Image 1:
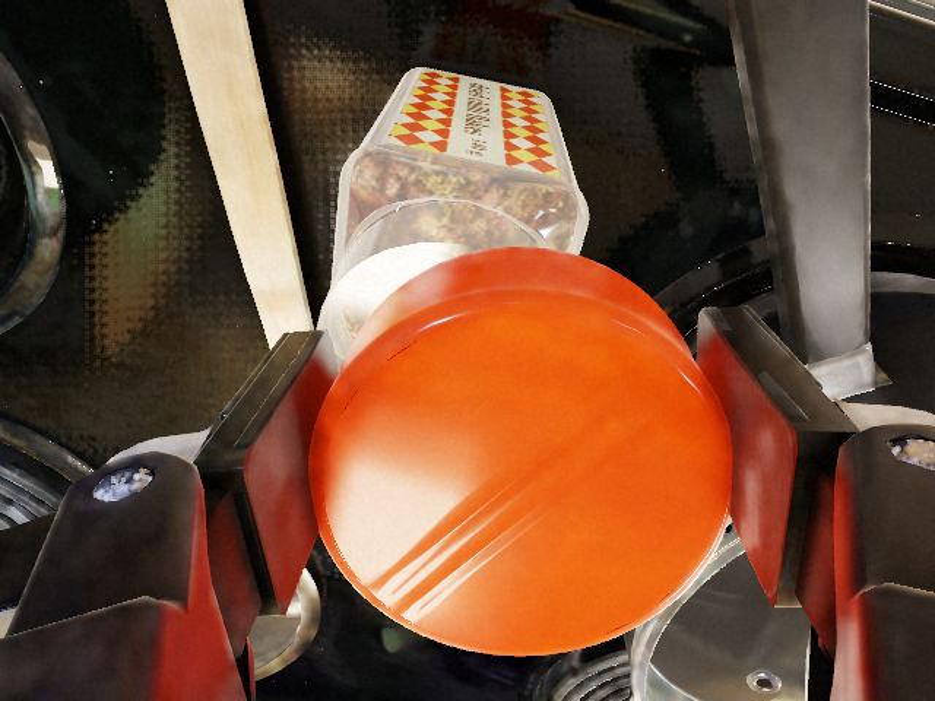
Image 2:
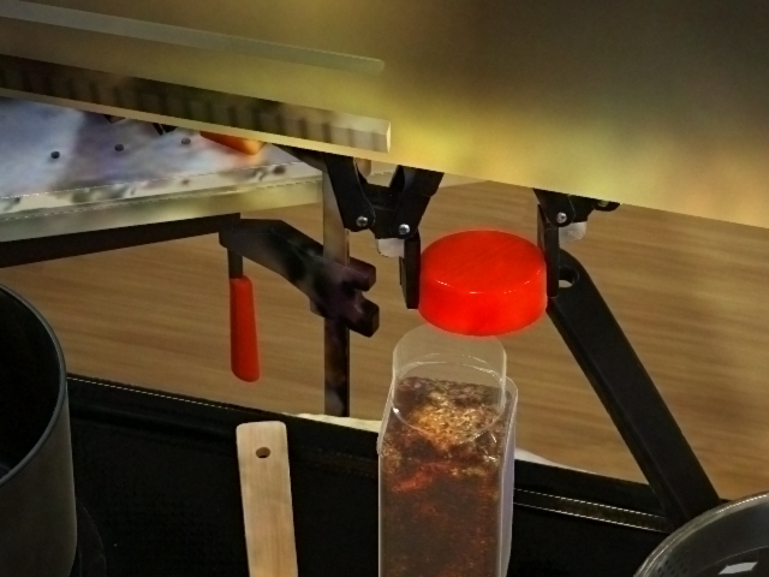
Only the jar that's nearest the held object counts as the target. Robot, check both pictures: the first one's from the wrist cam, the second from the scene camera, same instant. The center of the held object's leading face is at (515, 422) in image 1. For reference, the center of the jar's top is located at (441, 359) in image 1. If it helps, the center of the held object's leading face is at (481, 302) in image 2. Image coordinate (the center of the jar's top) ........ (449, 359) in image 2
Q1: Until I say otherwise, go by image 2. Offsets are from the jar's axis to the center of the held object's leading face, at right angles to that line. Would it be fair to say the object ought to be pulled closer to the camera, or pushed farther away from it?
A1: pulled

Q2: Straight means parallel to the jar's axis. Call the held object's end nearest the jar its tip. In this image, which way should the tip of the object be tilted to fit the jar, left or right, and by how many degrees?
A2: Left, 2 degrees

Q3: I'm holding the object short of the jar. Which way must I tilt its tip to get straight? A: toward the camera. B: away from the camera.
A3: B

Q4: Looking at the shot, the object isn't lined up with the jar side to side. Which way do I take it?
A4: Left

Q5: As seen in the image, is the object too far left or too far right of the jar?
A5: Too far right
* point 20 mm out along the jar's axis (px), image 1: (434, 423)
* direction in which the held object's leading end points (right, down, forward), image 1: [0.05, -0.36, 0.93]
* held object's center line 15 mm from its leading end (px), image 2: (481, 273)
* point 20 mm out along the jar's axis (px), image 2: (450, 326)
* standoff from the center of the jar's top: 27.8 mm
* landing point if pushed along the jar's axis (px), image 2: (479, 348)
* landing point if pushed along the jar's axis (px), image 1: (510, 332)
